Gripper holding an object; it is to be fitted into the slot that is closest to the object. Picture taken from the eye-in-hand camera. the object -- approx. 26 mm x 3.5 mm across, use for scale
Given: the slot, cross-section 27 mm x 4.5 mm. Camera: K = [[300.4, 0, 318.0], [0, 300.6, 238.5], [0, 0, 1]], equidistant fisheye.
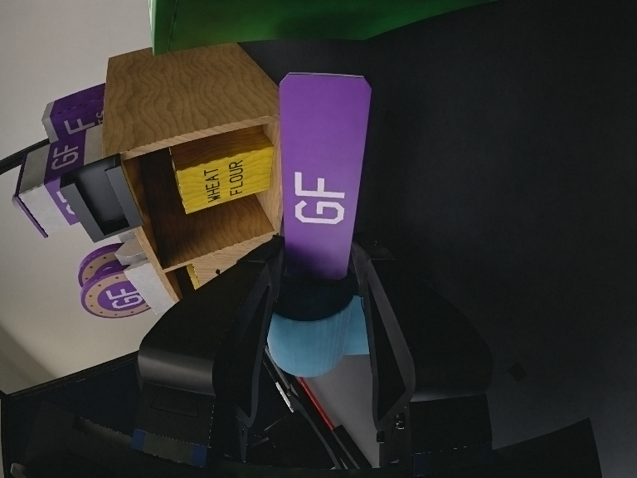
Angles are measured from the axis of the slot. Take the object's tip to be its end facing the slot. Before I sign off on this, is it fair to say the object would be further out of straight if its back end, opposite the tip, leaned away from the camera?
No
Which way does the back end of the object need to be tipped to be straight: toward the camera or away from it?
The back end needs to be tipped away from the camera.
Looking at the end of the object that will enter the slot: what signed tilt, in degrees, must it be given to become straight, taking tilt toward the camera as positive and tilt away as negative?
3°
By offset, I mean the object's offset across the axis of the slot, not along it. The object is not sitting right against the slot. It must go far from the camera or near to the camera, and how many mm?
Near to the camera, by 2 mm.
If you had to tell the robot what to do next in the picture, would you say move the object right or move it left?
I'd say move it left.
